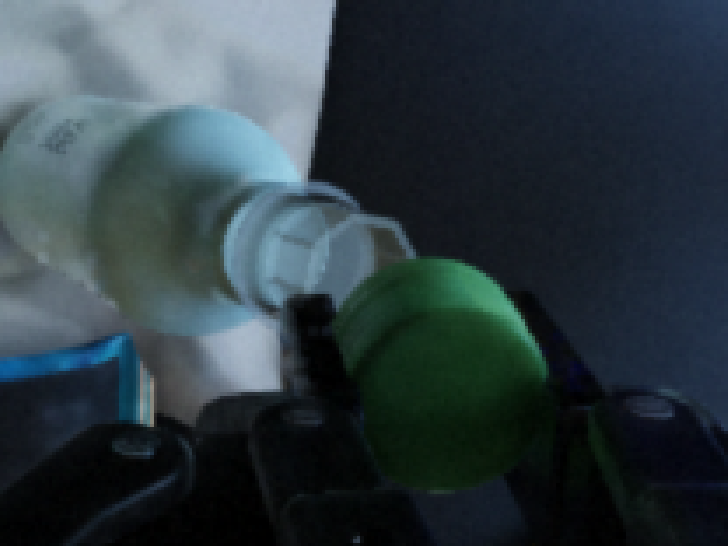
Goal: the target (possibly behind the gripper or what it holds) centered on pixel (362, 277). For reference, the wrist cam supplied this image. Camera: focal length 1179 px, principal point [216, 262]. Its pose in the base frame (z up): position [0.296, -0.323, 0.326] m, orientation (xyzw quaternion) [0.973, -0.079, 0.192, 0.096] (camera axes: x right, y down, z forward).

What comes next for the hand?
Swing the held cap's tail end 17° up in the image and 17° farther from the camera, pivoting on its leading end. Move the held cap 6.5 mm up in the image and 2.9 mm farther from the camera. Then guide it straight on.

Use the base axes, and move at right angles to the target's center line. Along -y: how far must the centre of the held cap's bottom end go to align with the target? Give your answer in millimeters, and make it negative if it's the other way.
-4.2

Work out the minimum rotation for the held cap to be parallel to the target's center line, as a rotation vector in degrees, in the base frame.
[-7, 23, 0]

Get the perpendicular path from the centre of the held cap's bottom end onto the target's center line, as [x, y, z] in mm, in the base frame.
[5.7, 4.2, 0.0]

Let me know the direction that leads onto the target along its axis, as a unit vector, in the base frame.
[0.00, 0.00, -1.00]
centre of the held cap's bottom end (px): [423, 348]
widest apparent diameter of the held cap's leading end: 195 px
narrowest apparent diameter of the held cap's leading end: 175 px
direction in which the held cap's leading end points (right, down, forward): [-0.02, -0.32, 0.95]
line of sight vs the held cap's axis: 25°
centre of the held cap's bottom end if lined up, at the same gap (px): [456, 309]
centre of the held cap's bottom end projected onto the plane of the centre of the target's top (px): [333, 311]
